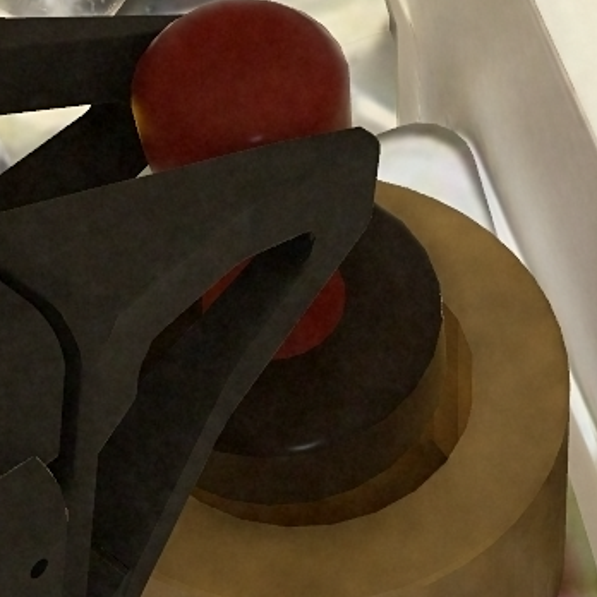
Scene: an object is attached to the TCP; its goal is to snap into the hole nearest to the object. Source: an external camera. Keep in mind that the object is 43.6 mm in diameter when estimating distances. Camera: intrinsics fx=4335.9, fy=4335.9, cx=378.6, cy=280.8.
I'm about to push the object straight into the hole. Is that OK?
Not yet. Swing the object's top 3° right and 2° away from the camera, pivoting on its bottom. Move the object 2.3 mm right and 1.3 mm away from the camera. Then push it straight in.
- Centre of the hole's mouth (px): (302,381)
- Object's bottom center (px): (284,368)
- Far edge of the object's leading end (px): (276,233)
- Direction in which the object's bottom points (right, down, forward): [0.07, 0.55, 0.83]
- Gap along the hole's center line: 5.2 mm
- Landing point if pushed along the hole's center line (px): (285,390)
